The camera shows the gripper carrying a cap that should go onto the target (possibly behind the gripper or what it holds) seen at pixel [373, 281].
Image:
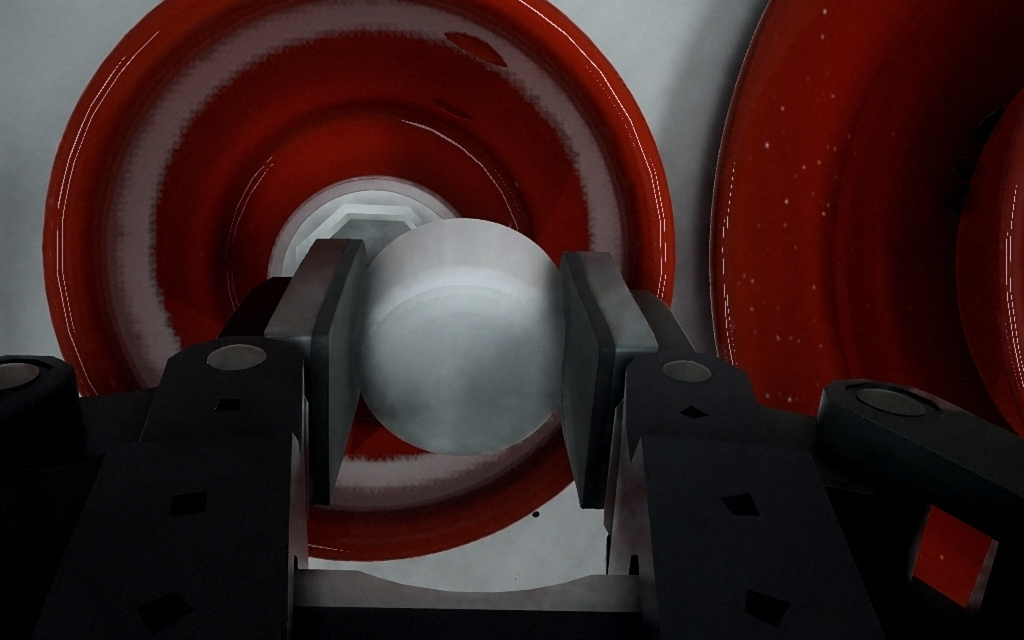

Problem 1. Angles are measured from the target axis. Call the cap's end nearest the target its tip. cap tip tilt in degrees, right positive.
5
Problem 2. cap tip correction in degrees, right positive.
-5
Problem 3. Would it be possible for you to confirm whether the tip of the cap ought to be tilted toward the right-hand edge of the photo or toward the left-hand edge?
It ought to be tilted toward the left-hand edge.
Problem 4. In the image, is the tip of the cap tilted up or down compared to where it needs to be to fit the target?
up
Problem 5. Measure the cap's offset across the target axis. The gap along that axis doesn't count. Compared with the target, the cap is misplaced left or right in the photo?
Right
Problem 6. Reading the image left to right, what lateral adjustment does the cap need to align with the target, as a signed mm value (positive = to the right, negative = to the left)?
-13 mm
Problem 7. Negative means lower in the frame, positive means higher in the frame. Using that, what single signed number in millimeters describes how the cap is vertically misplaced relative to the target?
-6 mm
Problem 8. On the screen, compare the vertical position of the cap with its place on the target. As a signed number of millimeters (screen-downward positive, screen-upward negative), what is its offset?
+6 mm
